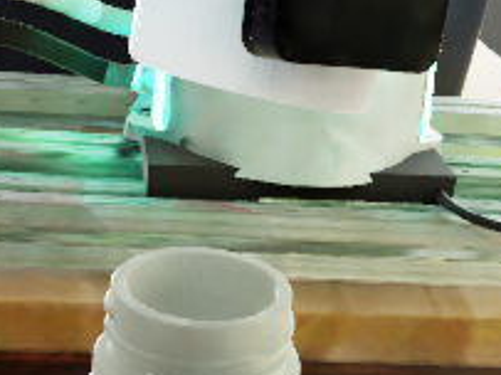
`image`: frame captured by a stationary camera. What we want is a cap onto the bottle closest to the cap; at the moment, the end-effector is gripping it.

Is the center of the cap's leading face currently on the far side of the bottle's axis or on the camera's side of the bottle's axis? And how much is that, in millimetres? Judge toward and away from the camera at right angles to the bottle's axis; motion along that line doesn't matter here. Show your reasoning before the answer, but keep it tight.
Lower end at (249, 85), bottle at (202, 284)
Gap along the axis ≈ 27.8 mm
Pushed straight on, it lands at (231, 288)
Its miss has a component of 1.7 px towards the camera
Scale that way ≈ 3.2 px/mm
Offset = 1.7 / 3.2 = 0.5 mm
Final answer: camera's side, 0.5 mm

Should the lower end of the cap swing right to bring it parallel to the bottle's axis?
yes

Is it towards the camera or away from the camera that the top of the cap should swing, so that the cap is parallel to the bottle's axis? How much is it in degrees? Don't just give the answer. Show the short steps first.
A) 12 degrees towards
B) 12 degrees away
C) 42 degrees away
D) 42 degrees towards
If it were straight, the cap would be seen about 74° from end-on
It's seen about 86° from end-on
Its top leans 86 - 74 = 12° away from the camera, so its lower end points towards the camera
Final answer: A

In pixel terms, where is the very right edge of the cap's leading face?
(367, 113)

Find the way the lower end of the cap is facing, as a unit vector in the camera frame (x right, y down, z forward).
[-0.22, 0.90, 0.37]

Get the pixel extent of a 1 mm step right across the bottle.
7.2
